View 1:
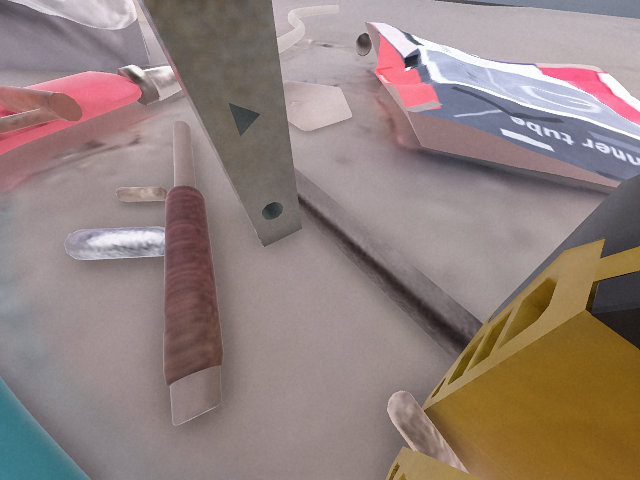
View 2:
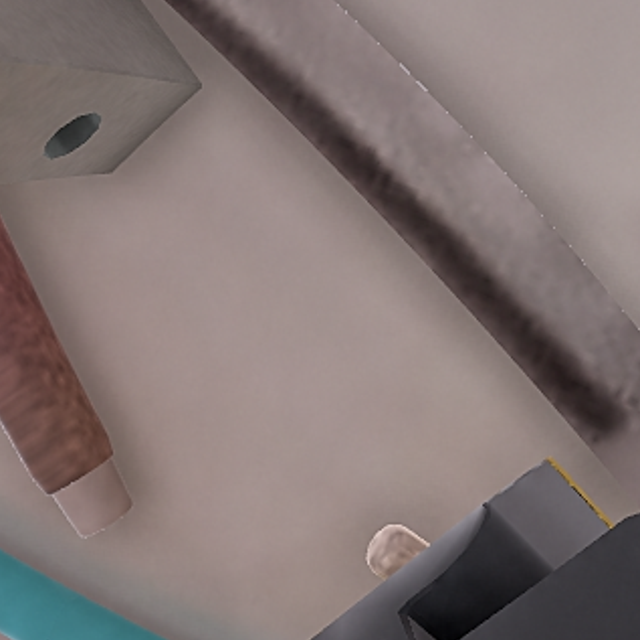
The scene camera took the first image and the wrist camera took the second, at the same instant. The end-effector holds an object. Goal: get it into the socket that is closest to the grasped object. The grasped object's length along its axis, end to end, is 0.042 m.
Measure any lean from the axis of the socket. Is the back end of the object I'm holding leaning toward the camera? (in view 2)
No.
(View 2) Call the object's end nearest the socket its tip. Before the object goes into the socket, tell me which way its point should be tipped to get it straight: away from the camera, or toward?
Away
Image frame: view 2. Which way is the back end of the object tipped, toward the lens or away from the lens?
Away from the lens
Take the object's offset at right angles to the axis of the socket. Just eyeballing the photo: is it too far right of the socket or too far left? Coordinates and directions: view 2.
It's too far right.
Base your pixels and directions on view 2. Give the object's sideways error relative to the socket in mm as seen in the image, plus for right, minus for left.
+2 mm
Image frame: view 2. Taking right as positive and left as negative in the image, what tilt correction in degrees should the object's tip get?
17°
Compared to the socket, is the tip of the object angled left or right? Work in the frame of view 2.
Left.
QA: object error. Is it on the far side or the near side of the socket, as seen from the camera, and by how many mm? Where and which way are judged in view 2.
Far side, 2 mm
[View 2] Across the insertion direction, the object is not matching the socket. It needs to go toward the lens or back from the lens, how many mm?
Toward the lens, 2 mm.
